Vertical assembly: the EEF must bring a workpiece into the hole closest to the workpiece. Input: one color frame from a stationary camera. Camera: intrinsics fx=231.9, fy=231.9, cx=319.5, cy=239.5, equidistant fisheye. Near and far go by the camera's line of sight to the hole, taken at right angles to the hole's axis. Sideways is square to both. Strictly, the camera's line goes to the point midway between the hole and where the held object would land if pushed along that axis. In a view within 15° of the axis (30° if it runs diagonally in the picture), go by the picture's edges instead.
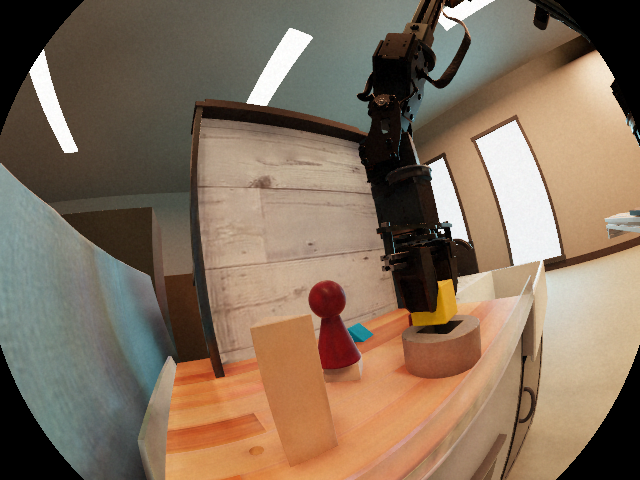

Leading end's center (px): (436, 319)
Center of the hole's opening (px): (440, 326)
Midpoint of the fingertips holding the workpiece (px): (432, 307)
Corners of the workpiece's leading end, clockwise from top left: (412, 326), (427, 315), (458, 312), (446, 324)
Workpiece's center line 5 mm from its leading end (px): (435, 313)
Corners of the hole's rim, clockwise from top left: (415, 333), (433, 321), (464, 320), (448, 333)
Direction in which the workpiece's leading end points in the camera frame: [0.20, 0.96, -0.18]
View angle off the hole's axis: 72.7°
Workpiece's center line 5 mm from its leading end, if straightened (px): (435, 313)
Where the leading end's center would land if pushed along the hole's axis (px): (437, 326)
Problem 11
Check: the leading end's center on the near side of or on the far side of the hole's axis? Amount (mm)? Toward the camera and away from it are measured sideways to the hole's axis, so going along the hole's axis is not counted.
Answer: Can't tell exactly from this view: somewhere between 6.0 mm to the near side and 6.0 mm to the far side. A closer look or another angle would help.
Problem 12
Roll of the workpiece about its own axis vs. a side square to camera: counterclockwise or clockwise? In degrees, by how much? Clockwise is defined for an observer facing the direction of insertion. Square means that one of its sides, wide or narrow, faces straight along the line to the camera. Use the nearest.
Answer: 25.3° clockwise
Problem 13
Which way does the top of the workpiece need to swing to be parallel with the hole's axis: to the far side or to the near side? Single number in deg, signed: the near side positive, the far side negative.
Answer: 0.6
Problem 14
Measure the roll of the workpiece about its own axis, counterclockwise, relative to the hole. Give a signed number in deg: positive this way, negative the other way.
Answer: 6.9
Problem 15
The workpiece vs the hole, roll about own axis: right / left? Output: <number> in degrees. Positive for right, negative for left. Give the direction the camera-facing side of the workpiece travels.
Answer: 6.9
